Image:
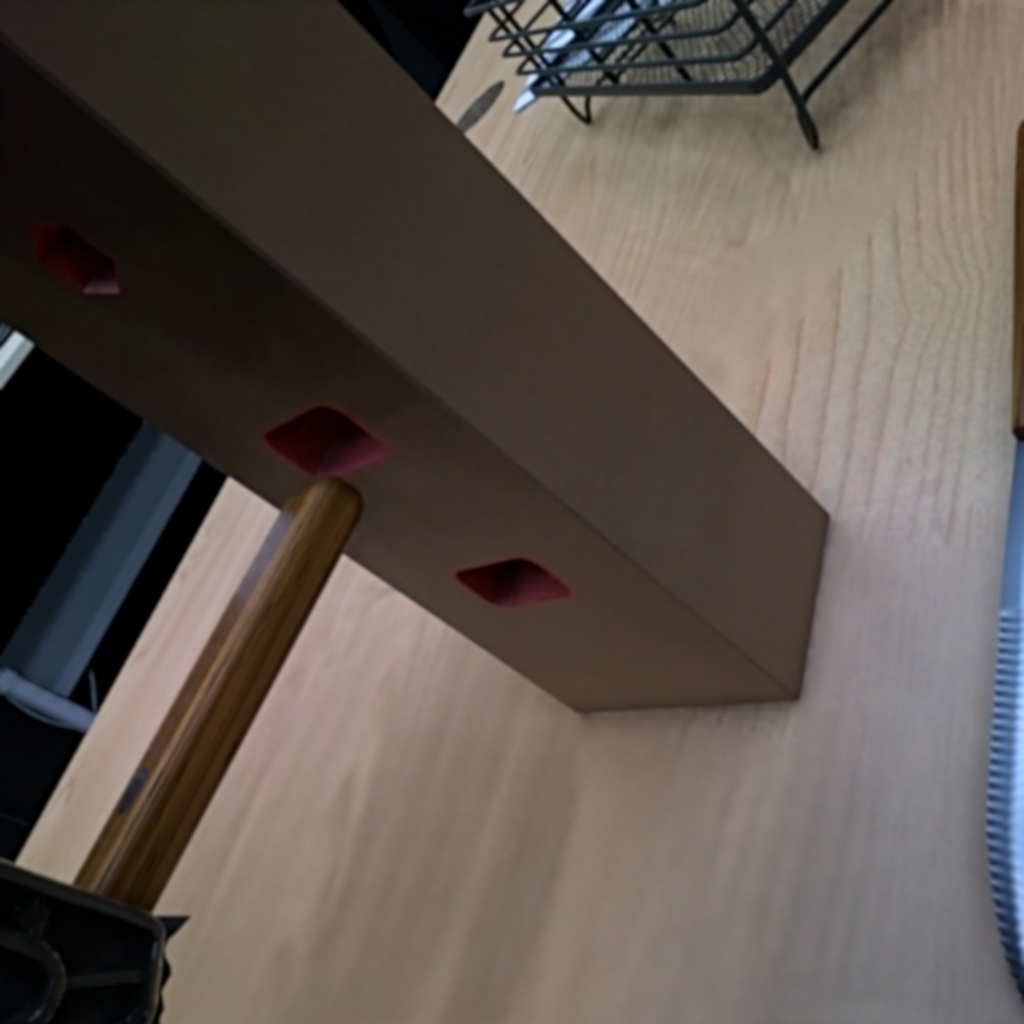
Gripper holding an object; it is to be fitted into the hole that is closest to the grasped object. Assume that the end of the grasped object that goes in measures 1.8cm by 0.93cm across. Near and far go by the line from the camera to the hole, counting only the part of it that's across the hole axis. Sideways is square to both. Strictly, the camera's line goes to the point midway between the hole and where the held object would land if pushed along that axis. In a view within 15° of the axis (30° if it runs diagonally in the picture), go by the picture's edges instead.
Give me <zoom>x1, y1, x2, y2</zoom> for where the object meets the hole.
<zoom>0, 390, 610, 1000</zoom>
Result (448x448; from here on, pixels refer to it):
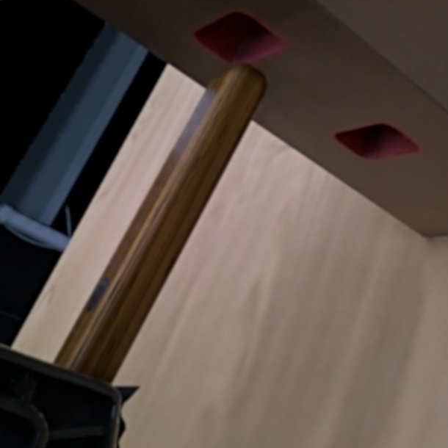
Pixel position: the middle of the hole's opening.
(238, 40)
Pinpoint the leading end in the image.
(245, 72)
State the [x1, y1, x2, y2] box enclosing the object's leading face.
[223, 58, 269, 85]
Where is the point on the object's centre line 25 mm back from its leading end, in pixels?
(193, 167)
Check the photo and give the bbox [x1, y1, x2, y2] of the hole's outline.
[188, 7, 290, 68]
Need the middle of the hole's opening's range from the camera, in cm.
16.6 cm
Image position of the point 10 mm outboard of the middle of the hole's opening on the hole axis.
(220, 75)
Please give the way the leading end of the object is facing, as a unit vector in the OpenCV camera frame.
[0.36, -0.82, 0.45]
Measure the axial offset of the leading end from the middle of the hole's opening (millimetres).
6.1 mm
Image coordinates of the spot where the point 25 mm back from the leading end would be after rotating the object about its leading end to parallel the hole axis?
(199, 167)
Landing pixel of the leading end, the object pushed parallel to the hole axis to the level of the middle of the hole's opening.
(255, 51)
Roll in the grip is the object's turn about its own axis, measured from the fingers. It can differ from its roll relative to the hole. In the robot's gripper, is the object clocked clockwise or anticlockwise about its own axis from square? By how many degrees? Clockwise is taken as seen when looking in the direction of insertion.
Anticlockwise, 2.0 degrees
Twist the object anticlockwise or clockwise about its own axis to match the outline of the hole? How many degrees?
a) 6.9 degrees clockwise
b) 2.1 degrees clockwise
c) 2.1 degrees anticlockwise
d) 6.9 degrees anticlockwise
a
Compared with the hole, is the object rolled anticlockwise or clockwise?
Anticlockwise
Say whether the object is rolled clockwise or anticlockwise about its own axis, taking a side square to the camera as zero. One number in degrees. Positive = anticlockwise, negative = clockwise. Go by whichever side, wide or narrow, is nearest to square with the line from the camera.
-14.4
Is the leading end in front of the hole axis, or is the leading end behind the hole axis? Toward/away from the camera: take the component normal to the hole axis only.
Behind
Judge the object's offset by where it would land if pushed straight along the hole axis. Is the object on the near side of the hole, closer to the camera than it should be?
No
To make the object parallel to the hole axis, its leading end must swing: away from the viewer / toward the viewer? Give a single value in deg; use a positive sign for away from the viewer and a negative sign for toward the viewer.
+3.5
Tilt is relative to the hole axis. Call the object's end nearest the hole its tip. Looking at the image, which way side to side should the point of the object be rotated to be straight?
Left
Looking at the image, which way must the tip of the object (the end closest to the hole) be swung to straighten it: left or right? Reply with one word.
left
